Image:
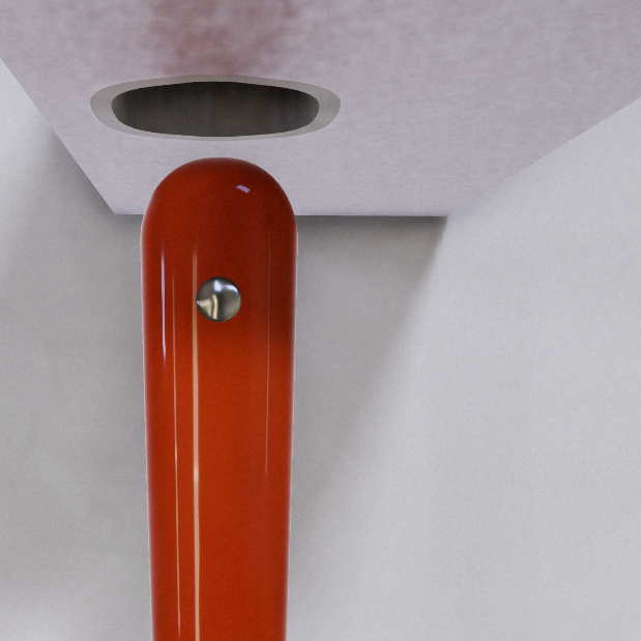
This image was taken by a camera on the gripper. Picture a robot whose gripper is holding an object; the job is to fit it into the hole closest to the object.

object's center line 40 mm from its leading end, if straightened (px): (216, 505)
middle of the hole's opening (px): (215, 112)
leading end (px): (219, 161)
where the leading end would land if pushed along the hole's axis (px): (219, 111)
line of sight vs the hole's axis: 73°
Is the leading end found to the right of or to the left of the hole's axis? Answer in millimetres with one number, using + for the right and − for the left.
+0.5
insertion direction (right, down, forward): [0.01, -0.99, -0.14]
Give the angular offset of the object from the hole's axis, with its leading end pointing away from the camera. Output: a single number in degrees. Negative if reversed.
+5
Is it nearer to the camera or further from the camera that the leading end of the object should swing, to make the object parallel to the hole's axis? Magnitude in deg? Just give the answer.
nearer, 5°
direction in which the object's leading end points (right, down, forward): [0.00, -1.00, -0.05]
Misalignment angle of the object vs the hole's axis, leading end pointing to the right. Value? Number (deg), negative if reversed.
0
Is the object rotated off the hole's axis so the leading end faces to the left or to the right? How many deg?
0°
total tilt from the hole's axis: 5°
